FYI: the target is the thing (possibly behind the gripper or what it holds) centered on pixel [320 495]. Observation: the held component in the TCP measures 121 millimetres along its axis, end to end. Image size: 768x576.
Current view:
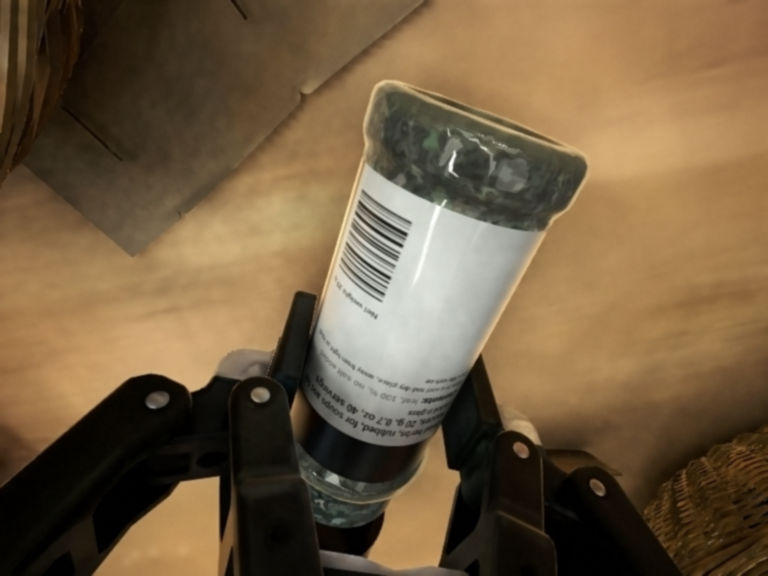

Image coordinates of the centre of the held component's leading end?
(339, 468)

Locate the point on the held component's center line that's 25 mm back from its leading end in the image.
(359, 419)

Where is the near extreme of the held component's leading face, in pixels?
(319, 522)

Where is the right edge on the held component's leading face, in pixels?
(394, 490)

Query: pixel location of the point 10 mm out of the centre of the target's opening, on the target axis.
(327, 477)

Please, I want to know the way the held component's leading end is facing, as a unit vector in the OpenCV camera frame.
[-0.31, 0.83, 0.47]

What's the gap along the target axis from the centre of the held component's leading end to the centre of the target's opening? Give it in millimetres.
17 mm

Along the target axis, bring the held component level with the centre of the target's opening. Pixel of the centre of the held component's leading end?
(327, 498)

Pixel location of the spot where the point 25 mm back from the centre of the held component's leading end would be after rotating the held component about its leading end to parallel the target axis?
(358, 417)

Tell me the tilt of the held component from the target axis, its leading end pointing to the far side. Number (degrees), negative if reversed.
2

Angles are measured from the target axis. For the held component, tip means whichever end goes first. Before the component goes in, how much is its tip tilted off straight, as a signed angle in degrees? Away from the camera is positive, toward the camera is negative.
+2°

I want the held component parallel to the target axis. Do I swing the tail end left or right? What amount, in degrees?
1 degree left

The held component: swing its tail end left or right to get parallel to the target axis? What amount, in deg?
1 degree left

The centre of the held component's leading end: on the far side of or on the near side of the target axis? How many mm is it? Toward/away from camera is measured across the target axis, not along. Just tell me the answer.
0 mm

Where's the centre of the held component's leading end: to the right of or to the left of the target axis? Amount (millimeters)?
3 mm right

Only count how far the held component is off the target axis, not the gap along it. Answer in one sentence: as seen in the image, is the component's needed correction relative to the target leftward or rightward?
Its needed correction is leftward.

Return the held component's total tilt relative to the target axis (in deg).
3
